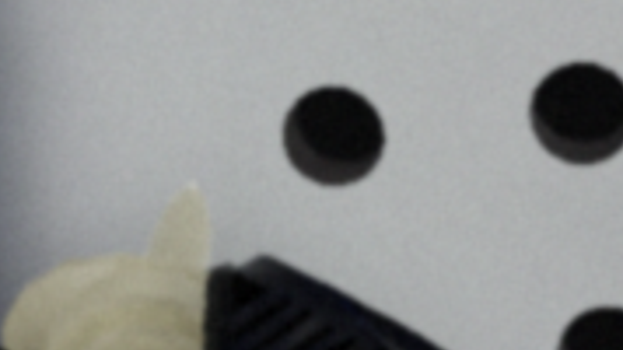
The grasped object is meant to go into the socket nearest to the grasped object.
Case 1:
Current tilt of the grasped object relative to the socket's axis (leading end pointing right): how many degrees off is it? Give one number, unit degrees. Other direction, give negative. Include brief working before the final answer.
Leading end at [194, 180]
30 mm back along its center line: [158, 343]
If it were straight, that would be at [130, 265]
The difference has a component of 26.2 px right
At about 12.75 px/mm, that's 26.2 / 12.75 = 2.1 mm
Its rear end leans asin(2.1 / 30) = 4° that way, so its leading end points left
=> -4
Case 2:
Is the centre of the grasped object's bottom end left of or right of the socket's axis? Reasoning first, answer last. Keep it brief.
Leading end at [194, 180], socket at [333, 136]
Gap along the axis ≈ 28.2 mm
Pushed straight in, it lands at [239, 119]
Its miss has a component of 94.1 px left
Scale that way ≈ 9.93 px/mm
Offset = 94.1 / 9.93 = 9.5 mm
=> left
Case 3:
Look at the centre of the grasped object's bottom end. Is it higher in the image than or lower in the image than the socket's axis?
higher
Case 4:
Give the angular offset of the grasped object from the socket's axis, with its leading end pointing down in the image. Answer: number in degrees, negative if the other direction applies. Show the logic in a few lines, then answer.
Leading end at [194, 180]
30 mm back along its center line: [158, 343]
If it were straight, that would be at [130, 265]
The difference has a component of 79.9 px down in the image
At about 12.61 px/mm, that's 79.9 / 12.61 = 6.3 mm
Its rear end leans asin(6.3 / 30) = 12° that way, so its leading end points up in the image
=> -12
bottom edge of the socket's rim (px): [332, 186]
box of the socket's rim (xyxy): [283, 86, 383, 185]
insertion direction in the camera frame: [0.21, -0.11, 0.97]
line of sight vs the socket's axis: 13°
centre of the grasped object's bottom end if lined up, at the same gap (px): [299, 199]
